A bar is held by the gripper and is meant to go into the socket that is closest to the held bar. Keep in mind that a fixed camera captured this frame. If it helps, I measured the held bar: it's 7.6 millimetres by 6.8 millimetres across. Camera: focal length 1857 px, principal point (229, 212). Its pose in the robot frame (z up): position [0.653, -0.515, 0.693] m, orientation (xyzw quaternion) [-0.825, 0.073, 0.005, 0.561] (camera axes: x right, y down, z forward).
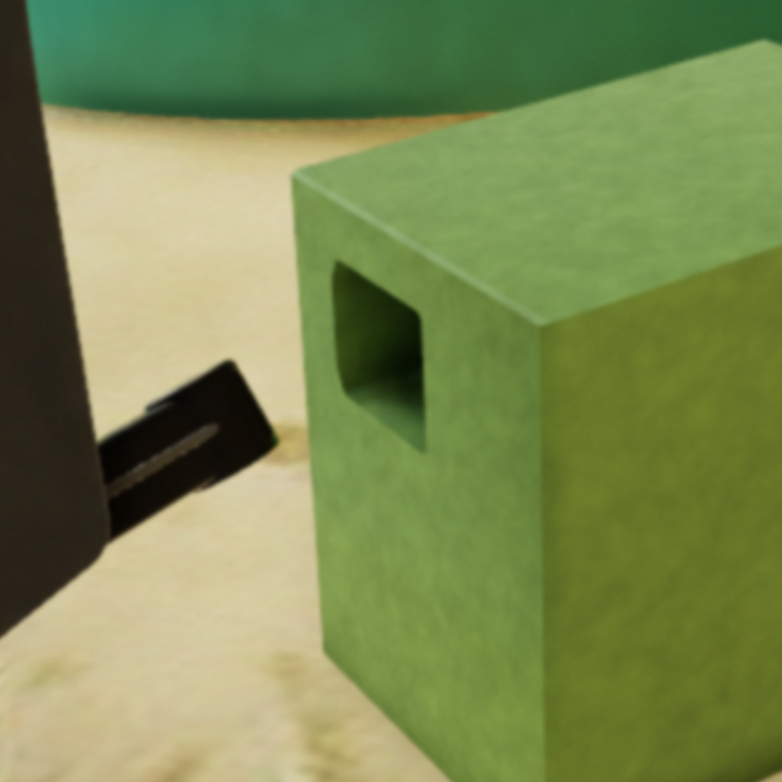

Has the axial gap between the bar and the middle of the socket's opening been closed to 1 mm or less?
no
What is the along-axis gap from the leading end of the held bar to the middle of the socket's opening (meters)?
0.012
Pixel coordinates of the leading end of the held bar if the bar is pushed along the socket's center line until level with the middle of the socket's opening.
(397, 352)
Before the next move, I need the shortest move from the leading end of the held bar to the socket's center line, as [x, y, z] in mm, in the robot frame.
[-1.0, 2.6, -1.2]
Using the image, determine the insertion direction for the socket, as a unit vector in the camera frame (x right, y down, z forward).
[0.88, -0.25, 0.40]
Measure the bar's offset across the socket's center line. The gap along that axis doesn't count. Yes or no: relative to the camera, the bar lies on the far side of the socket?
No
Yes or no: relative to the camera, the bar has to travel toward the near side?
No
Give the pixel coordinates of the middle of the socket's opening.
(377, 353)
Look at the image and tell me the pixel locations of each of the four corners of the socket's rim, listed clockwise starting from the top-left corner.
(329, 254), (421, 314), (427, 457), (338, 389)
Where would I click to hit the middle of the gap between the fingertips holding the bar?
(5, 605)
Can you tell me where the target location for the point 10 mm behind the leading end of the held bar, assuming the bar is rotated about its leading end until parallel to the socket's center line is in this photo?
(120, 444)
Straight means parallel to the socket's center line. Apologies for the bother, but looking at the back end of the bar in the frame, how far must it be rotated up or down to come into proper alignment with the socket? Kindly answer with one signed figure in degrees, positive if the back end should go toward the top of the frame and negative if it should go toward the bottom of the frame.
+12°
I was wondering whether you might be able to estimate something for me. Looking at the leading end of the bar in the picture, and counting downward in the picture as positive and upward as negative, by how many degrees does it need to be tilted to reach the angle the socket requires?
+12°
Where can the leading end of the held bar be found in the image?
(251, 400)
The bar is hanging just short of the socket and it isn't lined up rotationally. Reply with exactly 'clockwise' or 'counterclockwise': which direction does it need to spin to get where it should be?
clockwise
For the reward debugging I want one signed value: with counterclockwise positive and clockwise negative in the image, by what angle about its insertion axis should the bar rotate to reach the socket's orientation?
-33°
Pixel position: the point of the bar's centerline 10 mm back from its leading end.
(131, 473)
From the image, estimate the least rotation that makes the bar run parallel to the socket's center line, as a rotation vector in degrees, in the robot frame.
[-4, 11, -4]
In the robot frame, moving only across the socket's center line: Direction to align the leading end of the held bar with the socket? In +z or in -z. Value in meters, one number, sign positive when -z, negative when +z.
0.001
